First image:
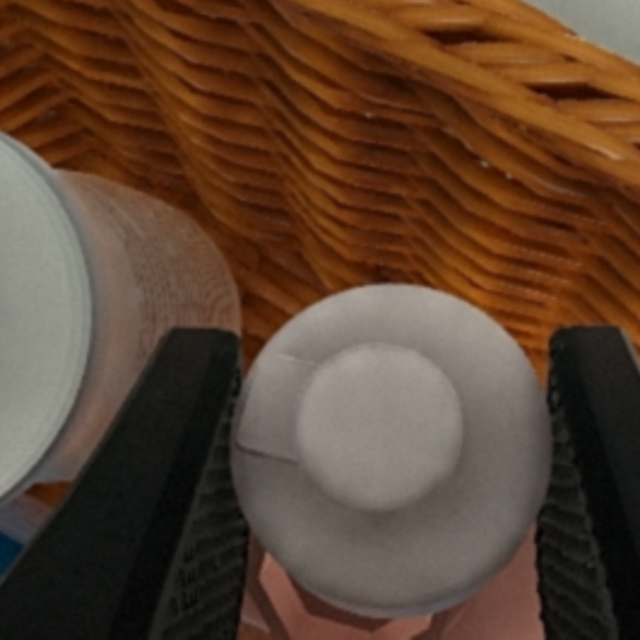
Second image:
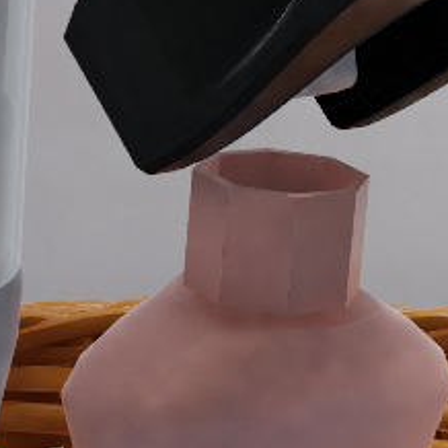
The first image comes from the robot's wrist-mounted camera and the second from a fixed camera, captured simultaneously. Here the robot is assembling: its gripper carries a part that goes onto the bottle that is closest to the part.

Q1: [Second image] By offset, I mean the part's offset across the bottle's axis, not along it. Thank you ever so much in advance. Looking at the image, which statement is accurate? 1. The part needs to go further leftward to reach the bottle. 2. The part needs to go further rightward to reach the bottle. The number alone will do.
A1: 2
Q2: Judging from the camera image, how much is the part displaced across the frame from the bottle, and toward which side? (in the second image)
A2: 4.6 mm toward the left
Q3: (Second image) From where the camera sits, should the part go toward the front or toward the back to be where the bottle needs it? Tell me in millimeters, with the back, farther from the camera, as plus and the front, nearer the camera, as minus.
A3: -9.2 mm
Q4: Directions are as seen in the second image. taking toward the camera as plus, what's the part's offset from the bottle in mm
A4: -9.2 mm
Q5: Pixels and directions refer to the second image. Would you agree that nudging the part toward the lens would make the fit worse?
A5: No
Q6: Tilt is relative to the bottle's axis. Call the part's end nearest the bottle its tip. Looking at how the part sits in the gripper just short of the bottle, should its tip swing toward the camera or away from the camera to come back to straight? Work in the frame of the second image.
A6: Its tip should swing 10.0° away from the camera.
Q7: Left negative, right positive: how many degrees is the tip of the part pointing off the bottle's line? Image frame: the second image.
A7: 10.7°
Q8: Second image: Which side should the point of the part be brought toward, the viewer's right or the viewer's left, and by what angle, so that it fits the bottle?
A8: The viewer's left, 10.7°
